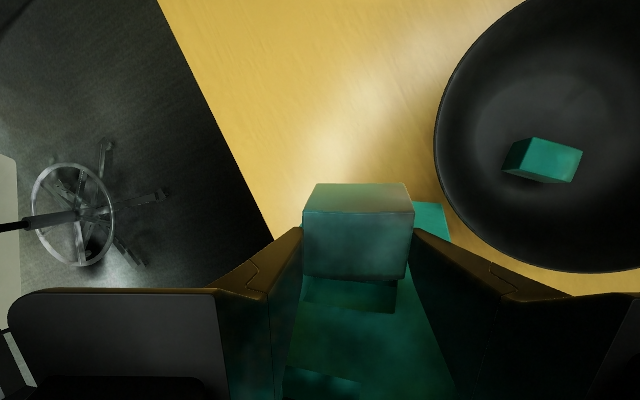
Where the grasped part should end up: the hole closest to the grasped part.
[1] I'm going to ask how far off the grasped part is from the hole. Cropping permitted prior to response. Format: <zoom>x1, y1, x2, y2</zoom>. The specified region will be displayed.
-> <zoom>270, 190, 480, 400</zoom>
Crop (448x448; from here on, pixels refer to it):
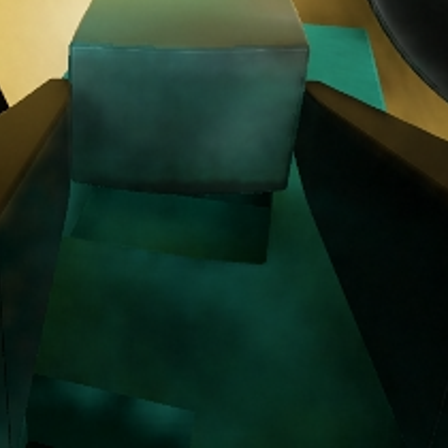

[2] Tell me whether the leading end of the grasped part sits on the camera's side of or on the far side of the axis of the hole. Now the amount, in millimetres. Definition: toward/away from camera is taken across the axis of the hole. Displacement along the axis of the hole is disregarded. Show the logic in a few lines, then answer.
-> Leading end at (179, 146), hole at (165, 188)
Gap along the axis ≈ 14.5 mm
Pushed straight in, it lands at (178, 203)
Its miss has a component of 14.7 px towards the camera
Scale that way ≈ 2.98 px/mm
Offset = 14.7 / 2.98 = 4.9 mm
Answer: Camera's side, 4.9 mm

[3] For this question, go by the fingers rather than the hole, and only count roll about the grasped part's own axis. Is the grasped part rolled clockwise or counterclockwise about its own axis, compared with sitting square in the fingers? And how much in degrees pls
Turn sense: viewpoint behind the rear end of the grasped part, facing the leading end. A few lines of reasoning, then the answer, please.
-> Across its leading end, its midline runs from (85, 141) to (277, 151)
Square in the fingers, that would run from (84, 147) to (275, 145)
So it's rolled about 6° clockwise
Answer: Clockwise, 6 degrees

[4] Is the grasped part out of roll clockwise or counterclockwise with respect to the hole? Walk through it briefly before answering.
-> Across its leading end, its midline runs from (85, 141) to (277, 151)
Matched to the hole, that would run from (88, 133) to (278, 160)
So it's rolled about 9° counterclockwise
Answer: Counterclockwise
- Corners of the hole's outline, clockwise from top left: (91, 128), (275, 152), (268, 272), (35, 231)
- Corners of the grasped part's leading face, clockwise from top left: (95, 101), (267, 109), (289, 205), (72, 190)
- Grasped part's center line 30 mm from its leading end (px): (185, 10)
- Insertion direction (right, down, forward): [0.03, 0.92, 0.39]
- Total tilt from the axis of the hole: 1 degree
